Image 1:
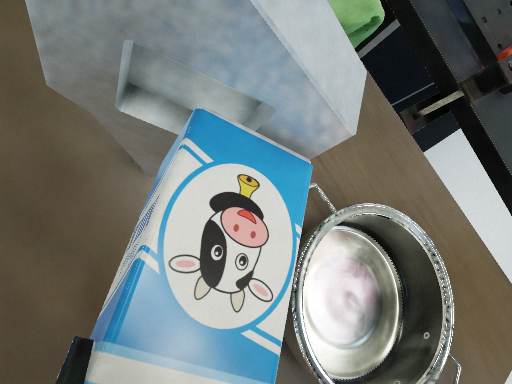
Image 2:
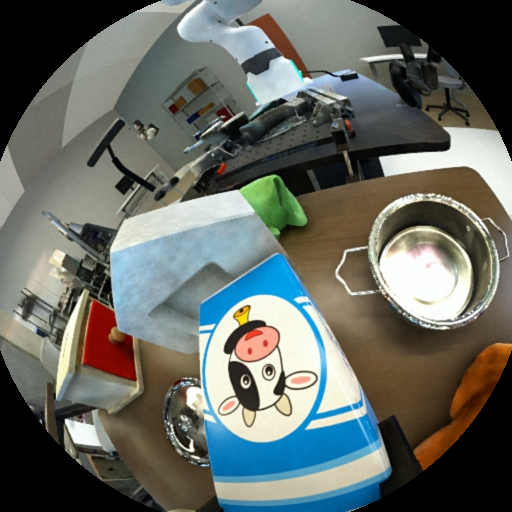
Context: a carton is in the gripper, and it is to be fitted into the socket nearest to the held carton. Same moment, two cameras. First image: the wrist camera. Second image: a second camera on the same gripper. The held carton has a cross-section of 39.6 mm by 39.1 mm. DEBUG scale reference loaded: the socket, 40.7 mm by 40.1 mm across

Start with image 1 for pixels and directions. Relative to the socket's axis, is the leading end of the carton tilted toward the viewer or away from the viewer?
Away
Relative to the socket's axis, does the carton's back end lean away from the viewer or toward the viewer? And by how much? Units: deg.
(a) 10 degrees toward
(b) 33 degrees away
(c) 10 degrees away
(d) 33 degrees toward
a
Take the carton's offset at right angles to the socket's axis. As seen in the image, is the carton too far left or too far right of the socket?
Too far right
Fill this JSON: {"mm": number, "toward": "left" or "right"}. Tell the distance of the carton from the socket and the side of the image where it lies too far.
{"mm": 18.1, "toward": "right"}
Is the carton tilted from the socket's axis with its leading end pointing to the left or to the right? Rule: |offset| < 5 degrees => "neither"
neither
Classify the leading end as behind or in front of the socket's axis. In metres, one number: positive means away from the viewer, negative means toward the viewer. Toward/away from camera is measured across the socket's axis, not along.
0.0143
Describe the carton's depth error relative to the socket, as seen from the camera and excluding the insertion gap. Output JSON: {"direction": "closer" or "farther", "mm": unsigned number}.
{"direction": "farther", "mm": 14.3}
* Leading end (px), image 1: (234, 158)
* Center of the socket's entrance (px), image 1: (187, 109)
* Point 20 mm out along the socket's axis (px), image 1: (166, 170)
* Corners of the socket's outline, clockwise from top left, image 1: (123, 35), (279, 109), (228, 155), (114, 108)
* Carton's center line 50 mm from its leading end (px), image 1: (188, 310)
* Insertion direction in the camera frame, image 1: [0.24, -0.92, 0.32]
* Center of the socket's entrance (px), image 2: (208, 310)
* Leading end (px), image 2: (261, 302)
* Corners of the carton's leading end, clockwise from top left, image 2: (197, 301), (277, 248), (313, 300), (249, 336)
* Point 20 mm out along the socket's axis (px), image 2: (218, 350)
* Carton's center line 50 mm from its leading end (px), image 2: (298, 417)
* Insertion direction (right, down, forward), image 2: [-0.33, -0.61, 0.72]
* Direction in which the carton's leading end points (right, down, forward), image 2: [-0.20, -0.54, 0.82]
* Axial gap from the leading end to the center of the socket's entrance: 0.0043 m
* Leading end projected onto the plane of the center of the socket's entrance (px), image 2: (257, 295)
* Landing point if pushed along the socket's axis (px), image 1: (237, 147)
